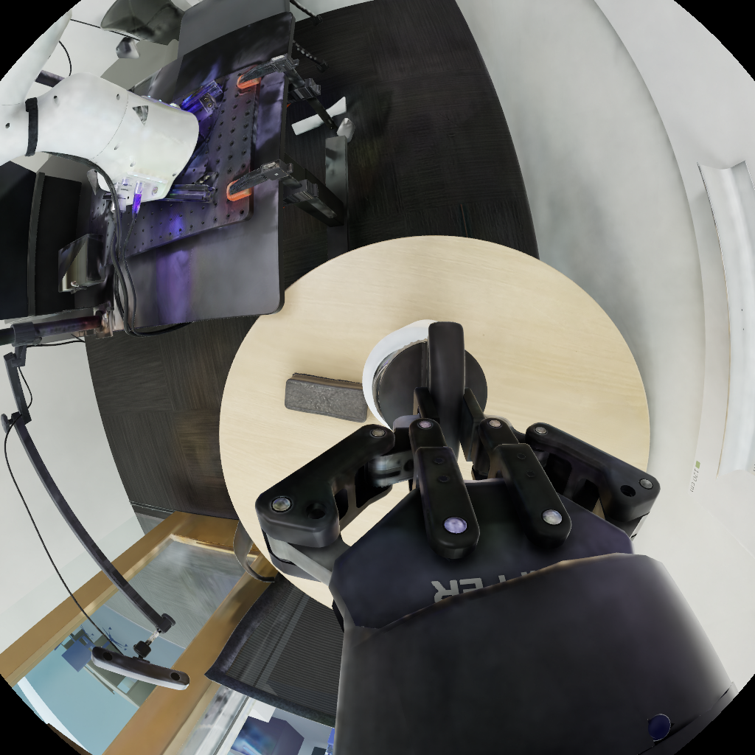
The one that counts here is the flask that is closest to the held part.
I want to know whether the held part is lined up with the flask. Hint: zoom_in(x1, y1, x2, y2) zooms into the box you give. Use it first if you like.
zoom_in(320, 330, 510, 520)
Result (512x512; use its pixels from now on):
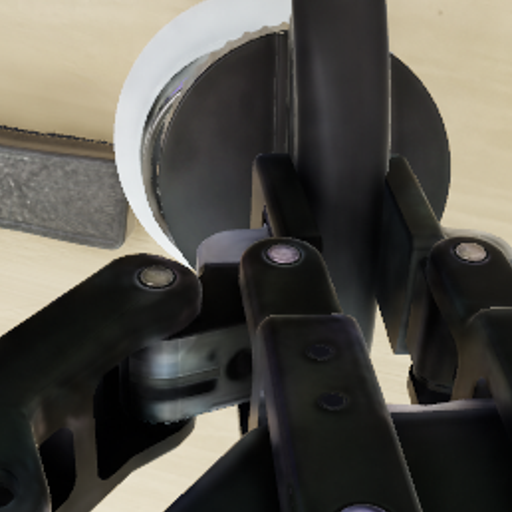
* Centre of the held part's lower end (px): (297, 159)
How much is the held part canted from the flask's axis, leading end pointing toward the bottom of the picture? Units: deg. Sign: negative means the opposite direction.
1
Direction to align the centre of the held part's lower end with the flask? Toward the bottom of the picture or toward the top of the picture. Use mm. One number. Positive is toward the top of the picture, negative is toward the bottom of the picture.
-6.4
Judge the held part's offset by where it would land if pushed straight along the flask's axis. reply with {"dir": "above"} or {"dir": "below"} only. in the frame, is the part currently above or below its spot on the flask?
{"dir": "above"}
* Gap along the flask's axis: 6.0 mm
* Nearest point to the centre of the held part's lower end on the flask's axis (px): (249, 181)
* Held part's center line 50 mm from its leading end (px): (328, 217)
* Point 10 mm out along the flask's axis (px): (248, 186)
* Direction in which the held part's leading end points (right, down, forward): [0.03, -0.19, 0.98]
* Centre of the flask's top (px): (251, 175)
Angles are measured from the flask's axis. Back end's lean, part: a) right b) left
a
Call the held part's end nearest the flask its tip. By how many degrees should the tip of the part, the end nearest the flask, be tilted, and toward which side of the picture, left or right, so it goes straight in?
9° to the right
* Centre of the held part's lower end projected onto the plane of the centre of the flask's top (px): (298, 153)
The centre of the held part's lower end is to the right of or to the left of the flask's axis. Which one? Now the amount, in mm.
Right, 11.7 mm
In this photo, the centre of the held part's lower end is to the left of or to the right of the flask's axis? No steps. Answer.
Right
